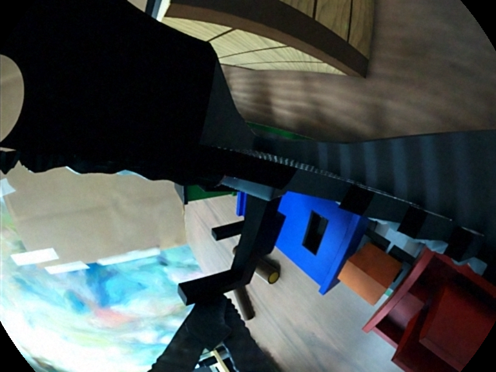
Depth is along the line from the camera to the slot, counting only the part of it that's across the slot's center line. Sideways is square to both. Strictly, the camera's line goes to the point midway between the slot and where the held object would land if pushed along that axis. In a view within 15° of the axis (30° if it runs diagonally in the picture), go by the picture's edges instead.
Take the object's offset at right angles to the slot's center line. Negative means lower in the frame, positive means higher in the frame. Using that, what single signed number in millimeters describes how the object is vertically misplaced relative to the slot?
+9.0 mm

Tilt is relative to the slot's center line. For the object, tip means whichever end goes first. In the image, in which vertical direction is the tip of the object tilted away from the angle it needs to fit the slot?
Down

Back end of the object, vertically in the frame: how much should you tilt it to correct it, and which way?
3°, down

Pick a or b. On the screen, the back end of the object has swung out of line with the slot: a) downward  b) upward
b

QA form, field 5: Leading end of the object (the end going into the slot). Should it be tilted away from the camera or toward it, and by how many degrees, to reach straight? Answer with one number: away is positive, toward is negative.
-14°

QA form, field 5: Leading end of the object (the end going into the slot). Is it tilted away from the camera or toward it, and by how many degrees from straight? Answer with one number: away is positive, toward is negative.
14°
